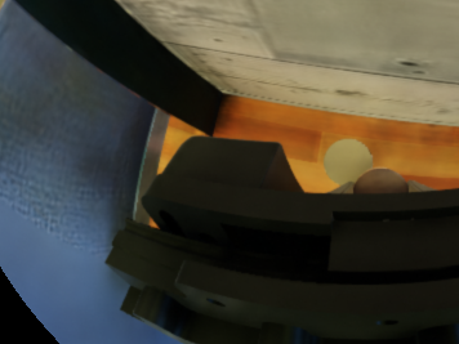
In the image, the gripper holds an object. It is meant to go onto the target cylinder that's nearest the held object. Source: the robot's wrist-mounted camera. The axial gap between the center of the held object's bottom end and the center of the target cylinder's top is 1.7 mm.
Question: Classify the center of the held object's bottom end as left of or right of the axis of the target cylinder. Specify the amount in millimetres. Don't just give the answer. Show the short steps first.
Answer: Lower end at (379, 190), target cylinder at (348, 162)
Gap along the axis ≈ 1.7 mm
Pushed straight on, it lands at (379, 190)
Its miss has a component of 31.1 px right
Scale that way ≈ 1.69 px/mm
Offset = 31.1 / 1.69 = 18.4 mm
Answer: right, 18.4 mm
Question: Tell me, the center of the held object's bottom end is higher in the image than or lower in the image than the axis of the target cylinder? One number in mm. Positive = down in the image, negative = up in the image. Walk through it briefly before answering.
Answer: Lower end at (379, 190), target cylinder at (348, 162)
Gap along the axis ≈ 1.7 mm
Pushed straight on, it lands at (379, 190)
Its miss has a component of 27.8 px down in the image
Scale that way ≈ 1.63 px/mm
Offset = 27.8 / 1.63 = 17.1 mm
Answer: 17.1
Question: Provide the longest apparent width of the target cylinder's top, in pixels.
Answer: 50 px
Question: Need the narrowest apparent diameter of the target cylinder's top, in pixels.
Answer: 48 px
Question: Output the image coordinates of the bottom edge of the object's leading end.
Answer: (379, 213)
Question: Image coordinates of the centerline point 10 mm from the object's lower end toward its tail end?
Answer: (379, 192)
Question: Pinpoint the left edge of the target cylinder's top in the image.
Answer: (323, 161)
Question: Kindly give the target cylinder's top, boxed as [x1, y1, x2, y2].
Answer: [323, 138, 372, 186]
